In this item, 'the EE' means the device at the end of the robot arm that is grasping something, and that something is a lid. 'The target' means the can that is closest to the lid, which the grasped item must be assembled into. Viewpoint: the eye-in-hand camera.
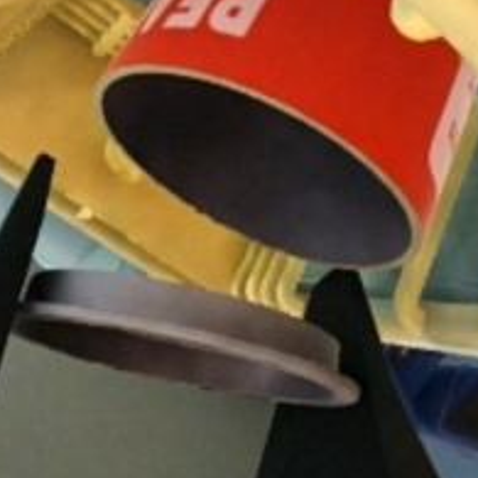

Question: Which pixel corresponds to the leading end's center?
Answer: (184, 318)

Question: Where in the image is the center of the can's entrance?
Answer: (249, 178)

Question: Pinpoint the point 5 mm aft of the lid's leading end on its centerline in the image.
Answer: (178, 345)

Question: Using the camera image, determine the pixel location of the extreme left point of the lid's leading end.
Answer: (31, 282)

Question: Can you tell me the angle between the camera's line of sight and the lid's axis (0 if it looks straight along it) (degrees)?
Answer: 80.0 degrees

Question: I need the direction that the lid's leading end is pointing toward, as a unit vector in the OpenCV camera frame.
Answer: [0.20, -0.88, 0.42]

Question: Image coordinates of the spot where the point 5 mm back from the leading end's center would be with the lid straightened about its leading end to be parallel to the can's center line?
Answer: (171, 343)

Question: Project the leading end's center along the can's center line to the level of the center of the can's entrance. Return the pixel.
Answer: (239, 211)

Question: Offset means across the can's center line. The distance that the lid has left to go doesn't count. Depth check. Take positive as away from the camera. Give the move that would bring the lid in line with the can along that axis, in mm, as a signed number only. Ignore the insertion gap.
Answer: -18.2

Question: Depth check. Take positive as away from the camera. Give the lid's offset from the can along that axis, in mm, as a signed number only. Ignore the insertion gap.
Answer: +18.2

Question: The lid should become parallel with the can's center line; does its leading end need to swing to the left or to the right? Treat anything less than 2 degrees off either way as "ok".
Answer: right
